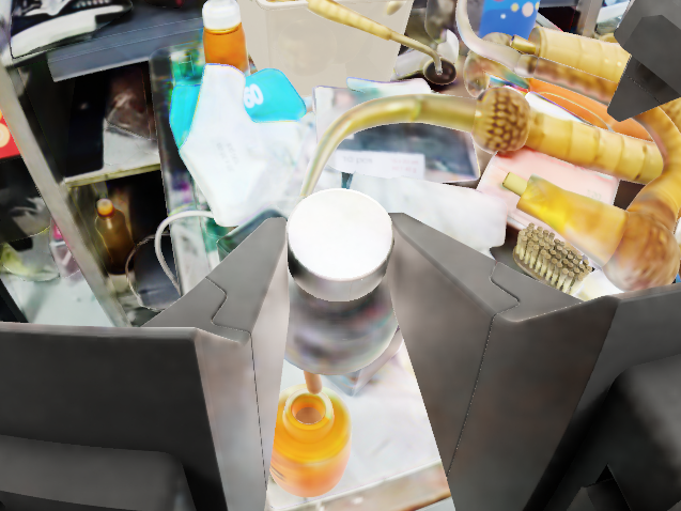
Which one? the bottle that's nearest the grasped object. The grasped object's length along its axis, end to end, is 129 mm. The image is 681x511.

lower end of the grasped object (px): (314, 387)
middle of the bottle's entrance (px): (308, 408)
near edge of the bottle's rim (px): (308, 424)
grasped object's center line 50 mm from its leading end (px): (319, 351)
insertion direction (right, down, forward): [0.05, 0.71, 0.71]
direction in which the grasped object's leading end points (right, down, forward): [0.05, 0.60, 0.80]
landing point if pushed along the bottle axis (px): (314, 392)
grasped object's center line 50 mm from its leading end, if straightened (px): (317, 332)
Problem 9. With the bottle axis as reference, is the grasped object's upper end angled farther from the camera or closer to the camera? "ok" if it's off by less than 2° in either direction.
closer
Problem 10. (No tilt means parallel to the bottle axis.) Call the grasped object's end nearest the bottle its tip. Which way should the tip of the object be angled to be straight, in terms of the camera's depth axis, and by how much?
Toward the camera, 8°
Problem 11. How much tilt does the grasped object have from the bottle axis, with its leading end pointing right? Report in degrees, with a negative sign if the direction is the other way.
-1
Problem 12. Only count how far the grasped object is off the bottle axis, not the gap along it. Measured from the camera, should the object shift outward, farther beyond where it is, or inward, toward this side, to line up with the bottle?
Inward
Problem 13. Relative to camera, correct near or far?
Near
